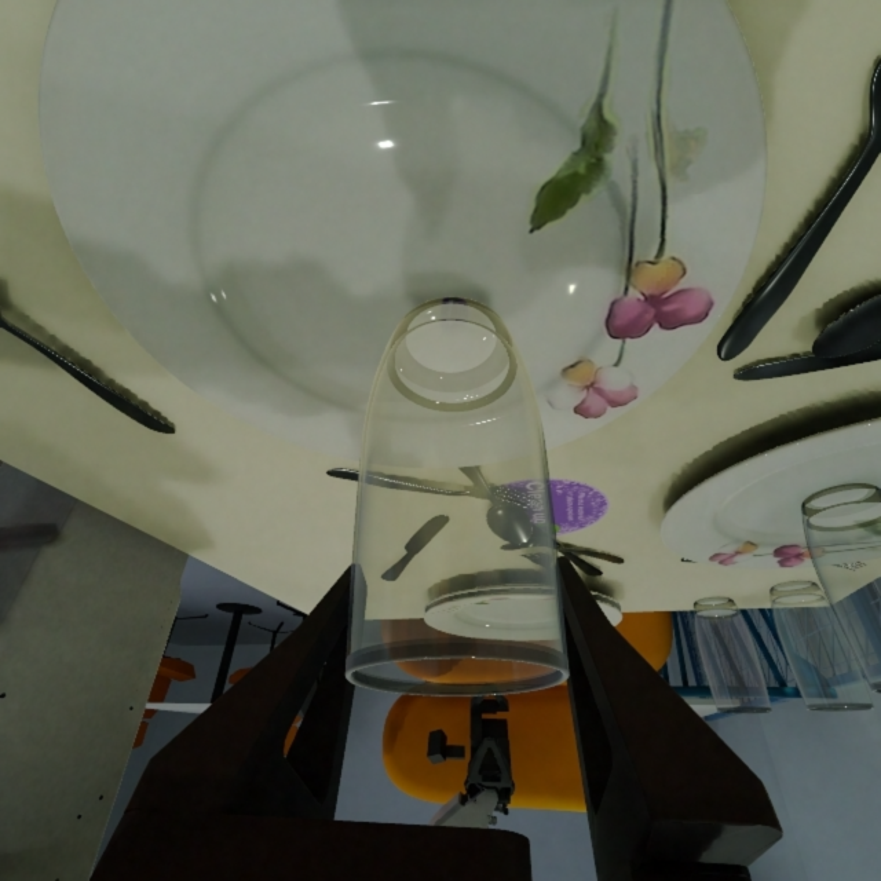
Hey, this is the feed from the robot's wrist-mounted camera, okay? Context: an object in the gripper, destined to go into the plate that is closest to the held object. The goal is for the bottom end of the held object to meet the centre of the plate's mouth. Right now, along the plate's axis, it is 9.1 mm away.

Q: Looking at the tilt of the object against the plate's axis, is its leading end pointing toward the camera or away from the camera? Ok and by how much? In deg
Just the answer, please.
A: 3° away

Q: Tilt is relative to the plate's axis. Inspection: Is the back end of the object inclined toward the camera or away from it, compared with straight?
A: The back end is inclined 3° toward the camera.

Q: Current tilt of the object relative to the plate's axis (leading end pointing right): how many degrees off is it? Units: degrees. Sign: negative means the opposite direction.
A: -1

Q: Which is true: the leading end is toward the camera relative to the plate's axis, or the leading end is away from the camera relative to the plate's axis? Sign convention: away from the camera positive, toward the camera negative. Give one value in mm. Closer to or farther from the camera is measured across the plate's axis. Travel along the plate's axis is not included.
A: 0.8

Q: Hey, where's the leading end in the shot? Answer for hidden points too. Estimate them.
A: (451, 340)

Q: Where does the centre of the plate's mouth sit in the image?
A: (410, 322)

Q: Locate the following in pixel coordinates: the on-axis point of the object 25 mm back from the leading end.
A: (451, 382)

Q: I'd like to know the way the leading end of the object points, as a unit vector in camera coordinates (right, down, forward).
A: [0.00, -0.81, 0.59]

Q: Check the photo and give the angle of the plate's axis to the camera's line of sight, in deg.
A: 43

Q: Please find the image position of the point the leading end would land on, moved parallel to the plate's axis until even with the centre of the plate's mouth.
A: (451, 326)

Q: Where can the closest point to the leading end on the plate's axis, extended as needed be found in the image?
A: (409, 336)

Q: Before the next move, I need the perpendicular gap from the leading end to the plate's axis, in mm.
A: 18.6
